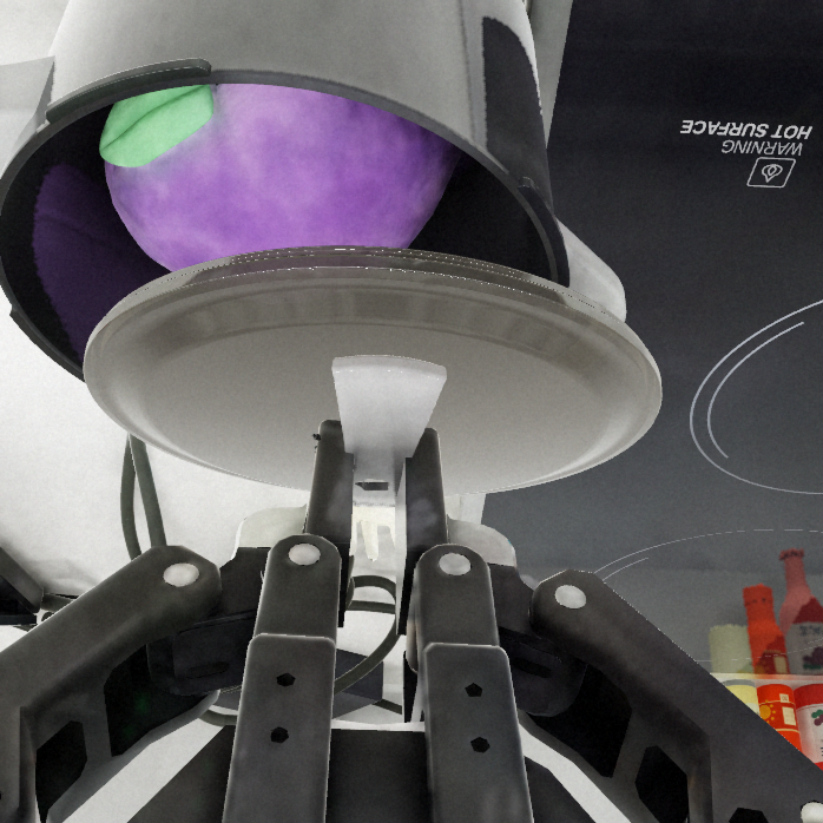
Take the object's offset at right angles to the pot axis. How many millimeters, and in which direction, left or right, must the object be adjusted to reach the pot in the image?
20.6 mm, left
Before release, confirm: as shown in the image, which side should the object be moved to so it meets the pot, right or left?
Left
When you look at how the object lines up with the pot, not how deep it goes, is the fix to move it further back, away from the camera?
No
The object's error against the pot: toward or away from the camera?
Away
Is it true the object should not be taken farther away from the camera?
Yes
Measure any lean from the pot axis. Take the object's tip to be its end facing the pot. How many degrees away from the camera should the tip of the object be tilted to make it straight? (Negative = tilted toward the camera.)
10°
